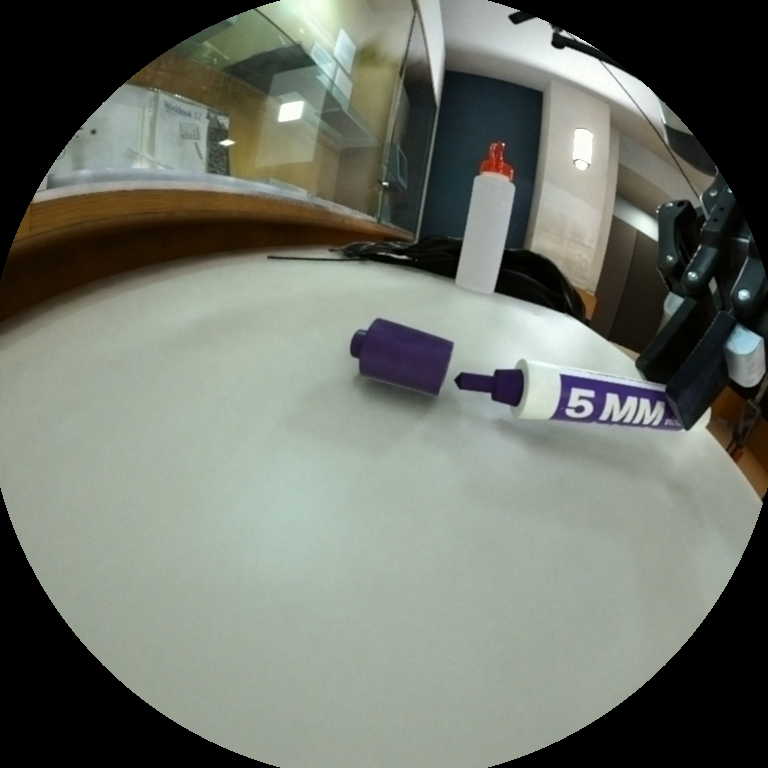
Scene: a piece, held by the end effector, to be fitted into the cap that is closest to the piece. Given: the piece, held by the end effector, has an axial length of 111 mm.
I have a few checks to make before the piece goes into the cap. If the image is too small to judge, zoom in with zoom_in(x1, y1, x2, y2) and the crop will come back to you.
zoom_in(390, 310, 550, 470)
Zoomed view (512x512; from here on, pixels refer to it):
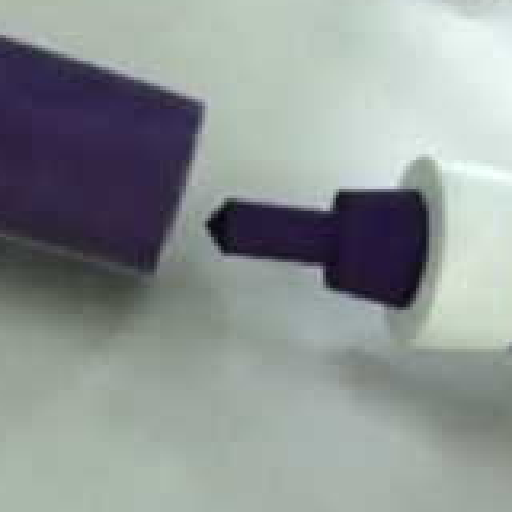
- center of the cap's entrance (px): (182, 191)
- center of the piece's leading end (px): (202, 223)
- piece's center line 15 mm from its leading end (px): (366, 243)
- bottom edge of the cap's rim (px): (164, 250)
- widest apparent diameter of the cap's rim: 124 px
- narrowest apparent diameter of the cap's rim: 4 px
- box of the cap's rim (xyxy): [164, 131, 200, 250]
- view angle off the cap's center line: 88 deg
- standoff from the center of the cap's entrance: 2.6 mm
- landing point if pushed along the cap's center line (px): (174, 214)
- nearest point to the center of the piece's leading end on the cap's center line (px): (209, 199)
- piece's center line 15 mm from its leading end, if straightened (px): (363, 275)

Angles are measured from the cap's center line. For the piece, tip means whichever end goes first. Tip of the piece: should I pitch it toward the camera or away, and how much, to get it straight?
Away, 5°

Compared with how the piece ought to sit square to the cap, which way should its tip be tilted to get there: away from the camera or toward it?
Away from the camera

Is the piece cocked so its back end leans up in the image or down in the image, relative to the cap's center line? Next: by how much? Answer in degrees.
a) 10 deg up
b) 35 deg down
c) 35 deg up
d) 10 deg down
a

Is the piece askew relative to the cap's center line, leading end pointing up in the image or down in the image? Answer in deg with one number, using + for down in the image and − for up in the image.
10

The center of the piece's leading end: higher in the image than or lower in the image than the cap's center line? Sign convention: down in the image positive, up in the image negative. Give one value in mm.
2.2
